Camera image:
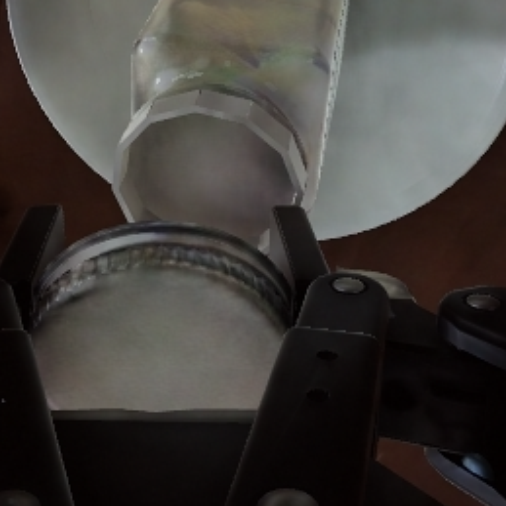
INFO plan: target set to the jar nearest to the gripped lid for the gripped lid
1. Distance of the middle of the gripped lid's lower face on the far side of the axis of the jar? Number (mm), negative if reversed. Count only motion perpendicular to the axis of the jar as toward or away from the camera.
+1.5
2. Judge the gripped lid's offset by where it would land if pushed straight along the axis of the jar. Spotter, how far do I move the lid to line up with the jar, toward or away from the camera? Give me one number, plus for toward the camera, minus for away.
+1.5 mm
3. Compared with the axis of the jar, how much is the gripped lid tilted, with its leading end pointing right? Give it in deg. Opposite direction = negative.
-10.8
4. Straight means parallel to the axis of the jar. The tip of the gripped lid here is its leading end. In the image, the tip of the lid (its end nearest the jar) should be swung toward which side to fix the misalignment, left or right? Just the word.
right
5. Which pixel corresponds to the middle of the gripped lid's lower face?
[163, 324]
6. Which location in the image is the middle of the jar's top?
[205, 191]
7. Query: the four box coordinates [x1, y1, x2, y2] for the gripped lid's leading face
[29, 217, 297, 413]
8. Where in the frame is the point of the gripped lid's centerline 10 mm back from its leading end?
[161, 369]
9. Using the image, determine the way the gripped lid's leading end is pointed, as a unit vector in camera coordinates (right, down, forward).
[0.00, -0.57, 0.82]
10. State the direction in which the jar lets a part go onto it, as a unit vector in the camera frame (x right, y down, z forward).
[0.19, -0.56, 0.81]
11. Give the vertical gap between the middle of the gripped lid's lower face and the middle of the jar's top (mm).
36.2 mm
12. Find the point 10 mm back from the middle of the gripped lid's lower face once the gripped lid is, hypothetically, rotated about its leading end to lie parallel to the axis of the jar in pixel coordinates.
[149, 368]
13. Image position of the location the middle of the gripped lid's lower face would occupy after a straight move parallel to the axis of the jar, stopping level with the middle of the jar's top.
[206, 197]
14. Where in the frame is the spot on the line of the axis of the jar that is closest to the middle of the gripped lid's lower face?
[162, 316]
